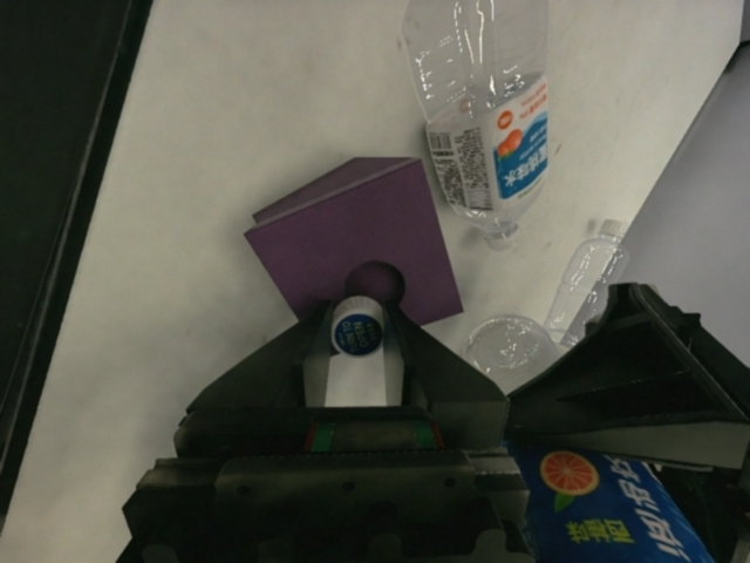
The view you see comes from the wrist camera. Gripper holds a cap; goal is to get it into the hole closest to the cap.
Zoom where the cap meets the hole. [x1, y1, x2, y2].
[280, 210, 440, 370]
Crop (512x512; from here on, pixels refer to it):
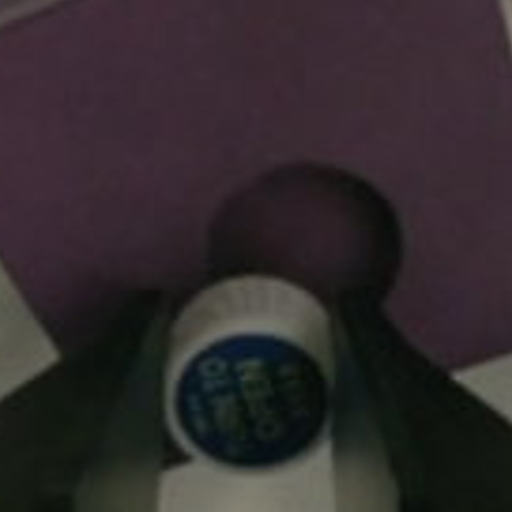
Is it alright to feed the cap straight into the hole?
No. Swing the cap's tail end 6° further from the camera, pivoting on its leading end. Move the cap 9.4 mm to the right and 17.2 mm nearer to the camera. Then slide it straight in.
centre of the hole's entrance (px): (304, 255)
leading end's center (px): (253, 353)
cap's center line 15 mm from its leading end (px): (252, 399)
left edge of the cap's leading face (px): (168, 357)
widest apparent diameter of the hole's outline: 199 px
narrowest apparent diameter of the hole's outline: 175 px
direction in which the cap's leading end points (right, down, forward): [-0.05, -0.35, 0.93]
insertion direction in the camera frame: [-0.05, -0.45, 0.89]
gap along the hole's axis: 4.1 mm
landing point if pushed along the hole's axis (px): (253, 340)
